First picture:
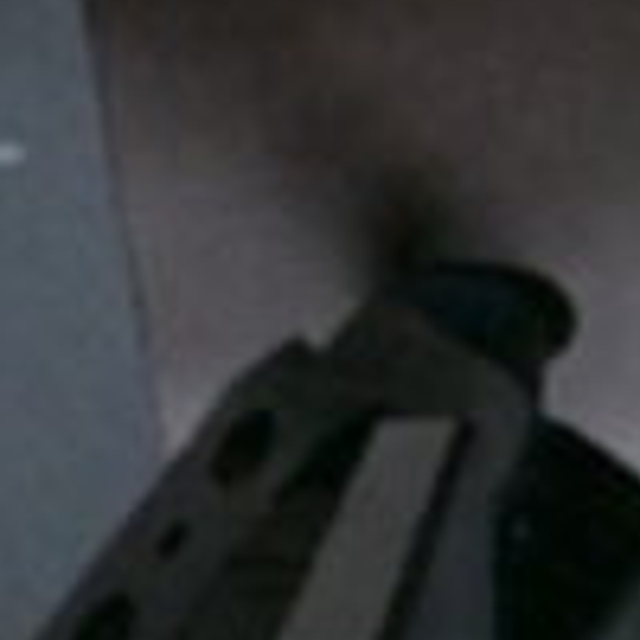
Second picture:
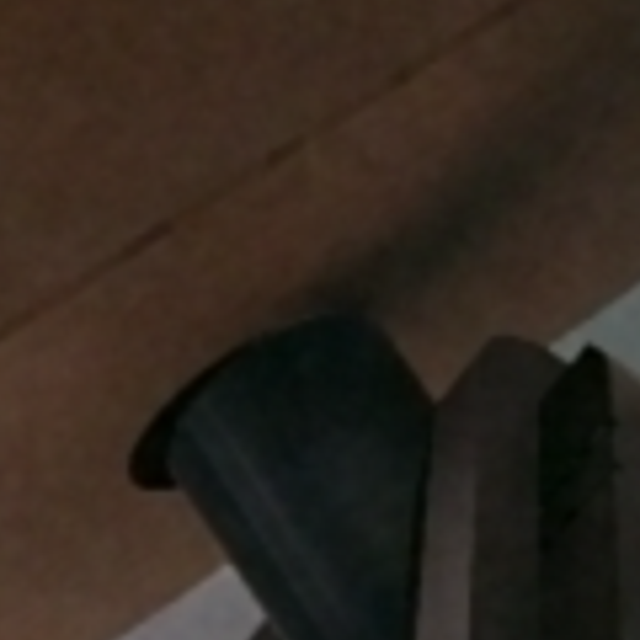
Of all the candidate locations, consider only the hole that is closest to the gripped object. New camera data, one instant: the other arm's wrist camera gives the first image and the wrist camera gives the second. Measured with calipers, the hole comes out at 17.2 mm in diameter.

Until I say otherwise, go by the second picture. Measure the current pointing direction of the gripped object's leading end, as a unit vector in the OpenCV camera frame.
[-0.51, -0.61, 0.60]

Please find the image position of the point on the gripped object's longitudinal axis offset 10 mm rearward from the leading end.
(362, 524)

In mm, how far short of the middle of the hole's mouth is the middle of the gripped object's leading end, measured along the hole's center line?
1.6 mm

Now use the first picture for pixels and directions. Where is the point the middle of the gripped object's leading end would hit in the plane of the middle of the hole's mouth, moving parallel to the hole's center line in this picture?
(454, 313)

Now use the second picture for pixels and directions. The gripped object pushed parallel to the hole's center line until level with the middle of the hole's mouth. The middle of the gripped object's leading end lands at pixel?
(262, 378)

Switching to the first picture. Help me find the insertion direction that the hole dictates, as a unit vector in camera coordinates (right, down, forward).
[-0.09, -0.73, 0.67]

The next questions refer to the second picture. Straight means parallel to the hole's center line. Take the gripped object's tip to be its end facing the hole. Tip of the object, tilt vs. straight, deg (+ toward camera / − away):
-5.9°

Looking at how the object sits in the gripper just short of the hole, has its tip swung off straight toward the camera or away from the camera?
Its tip has swung 5.9° away from the camera.

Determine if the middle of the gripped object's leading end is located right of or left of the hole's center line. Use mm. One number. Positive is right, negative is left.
1.8

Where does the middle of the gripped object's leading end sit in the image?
(276, 398)

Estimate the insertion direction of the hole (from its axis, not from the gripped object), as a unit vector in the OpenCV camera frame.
[-0.54, -0.66, 0.52]

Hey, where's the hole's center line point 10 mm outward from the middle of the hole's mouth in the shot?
(332, 530)

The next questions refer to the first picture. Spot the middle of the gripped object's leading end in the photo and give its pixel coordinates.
(454, 328)

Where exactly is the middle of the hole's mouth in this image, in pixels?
(475, 324)

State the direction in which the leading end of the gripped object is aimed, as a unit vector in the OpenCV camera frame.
[0.01, -0.74, 0.67]

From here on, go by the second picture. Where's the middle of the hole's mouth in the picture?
(244, 402)

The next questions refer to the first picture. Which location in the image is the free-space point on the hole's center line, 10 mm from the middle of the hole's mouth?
(476, 421)
